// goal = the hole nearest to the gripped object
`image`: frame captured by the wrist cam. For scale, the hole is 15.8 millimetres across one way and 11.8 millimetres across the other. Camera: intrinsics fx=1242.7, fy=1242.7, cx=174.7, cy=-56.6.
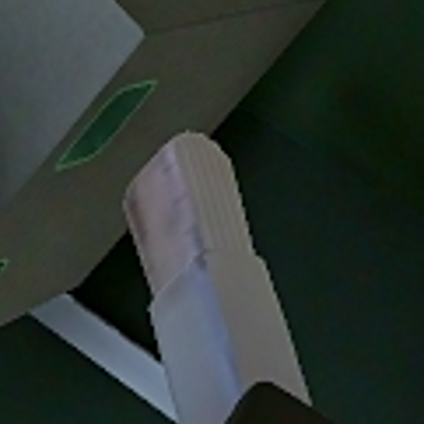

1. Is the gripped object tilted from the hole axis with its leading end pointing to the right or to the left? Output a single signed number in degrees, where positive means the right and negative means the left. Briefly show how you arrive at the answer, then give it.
Leading end at [169, 159]
30 mm back along its center line: [225, 351]
If it were straight, that would be at [313, 320]
The difference has a component of 84.8 px to the left
At about 7.61 px/mm, that's 84.8 / 7.61 = 11.1 mm
Its rear end leans asin(11.1 / 30) = 22° that way, so its leading end points to the right
Final answer: 22
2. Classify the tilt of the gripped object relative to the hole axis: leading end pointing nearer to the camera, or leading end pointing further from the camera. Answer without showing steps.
further
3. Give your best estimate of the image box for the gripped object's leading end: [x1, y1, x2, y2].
[119, 126, 220, 190]
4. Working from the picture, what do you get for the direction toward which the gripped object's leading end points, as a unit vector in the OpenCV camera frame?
[-0.24, -0.71, 0.66]
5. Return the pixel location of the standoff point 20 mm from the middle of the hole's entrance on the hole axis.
[197, 227]
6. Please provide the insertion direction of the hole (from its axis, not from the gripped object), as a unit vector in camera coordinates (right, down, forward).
[-0.66, -0.68, 0.32]
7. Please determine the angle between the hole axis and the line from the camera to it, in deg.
75°
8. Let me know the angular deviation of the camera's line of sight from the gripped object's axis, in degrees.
58°
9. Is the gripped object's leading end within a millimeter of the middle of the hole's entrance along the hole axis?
no
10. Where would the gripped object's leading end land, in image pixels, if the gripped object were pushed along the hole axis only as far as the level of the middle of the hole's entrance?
[125, 109]
